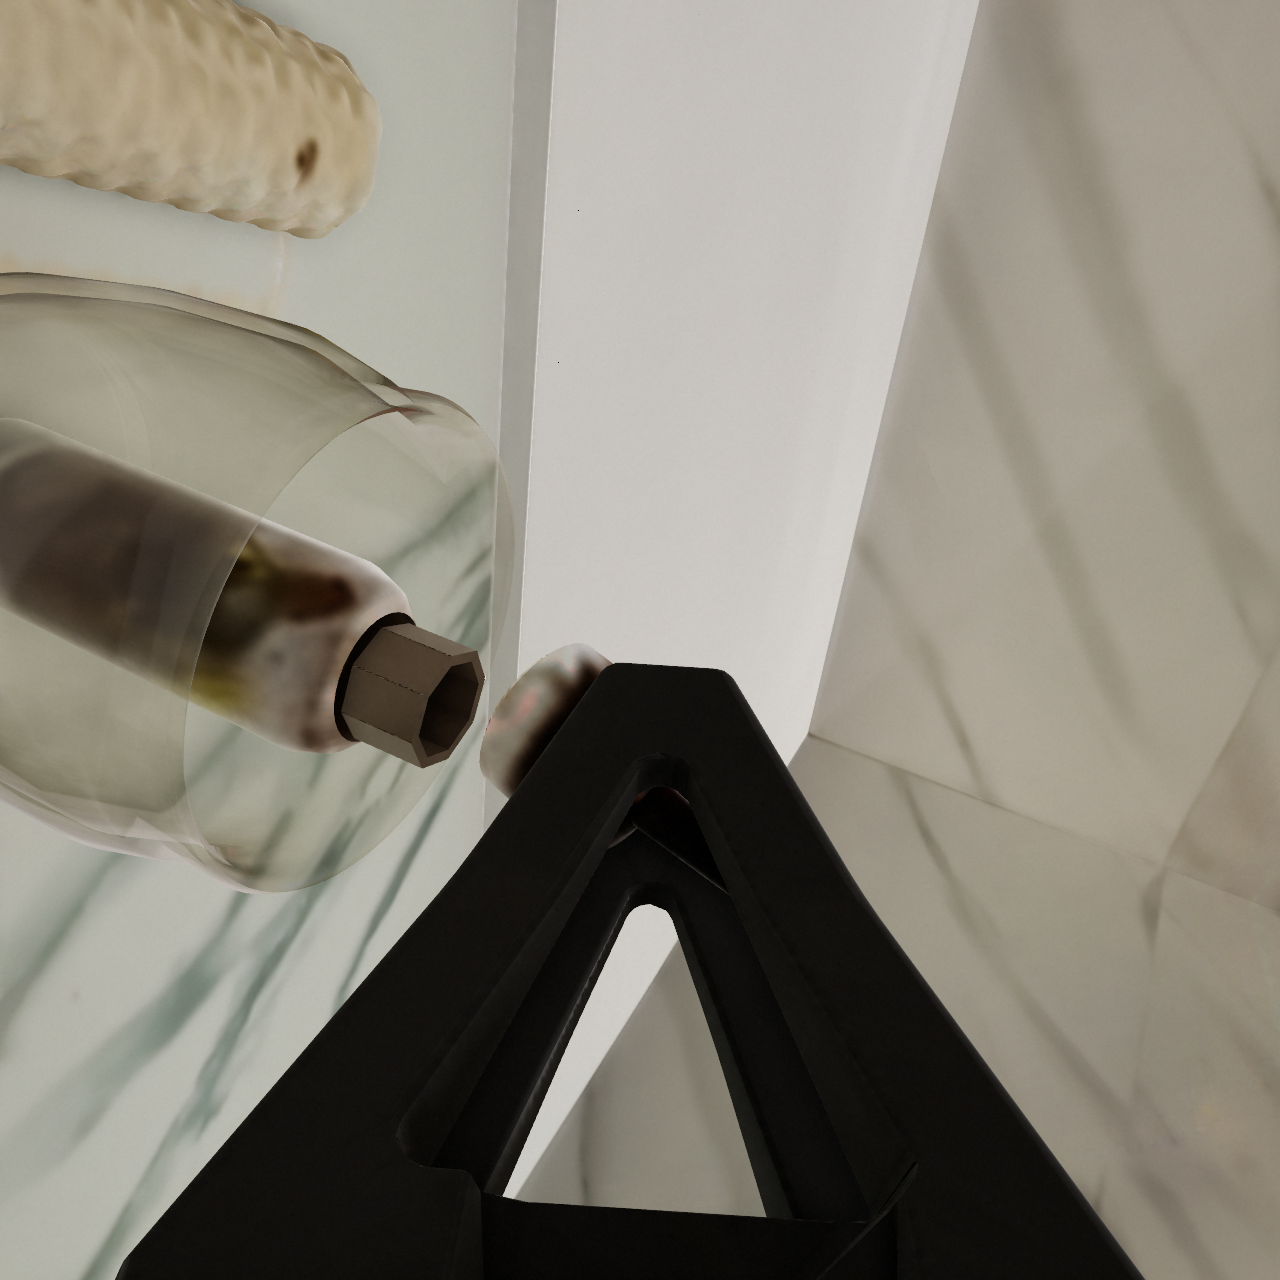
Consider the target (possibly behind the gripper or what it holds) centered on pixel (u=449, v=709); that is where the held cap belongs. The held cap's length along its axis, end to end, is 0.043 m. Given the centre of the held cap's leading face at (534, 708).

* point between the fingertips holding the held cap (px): (661, 730)
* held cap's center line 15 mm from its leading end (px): (624, 782)
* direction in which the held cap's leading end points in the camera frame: [-0.73, -0.54, 0.42]
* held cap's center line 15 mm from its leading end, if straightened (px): (644, 754)
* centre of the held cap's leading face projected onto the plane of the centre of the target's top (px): (464, 680)
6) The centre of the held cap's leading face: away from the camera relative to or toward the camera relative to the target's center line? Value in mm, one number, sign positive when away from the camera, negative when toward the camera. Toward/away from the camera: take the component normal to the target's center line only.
0.5
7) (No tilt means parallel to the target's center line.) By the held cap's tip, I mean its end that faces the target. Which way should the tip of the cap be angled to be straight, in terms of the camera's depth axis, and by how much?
Toward the camera, 6°
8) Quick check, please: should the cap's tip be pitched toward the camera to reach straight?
Yes
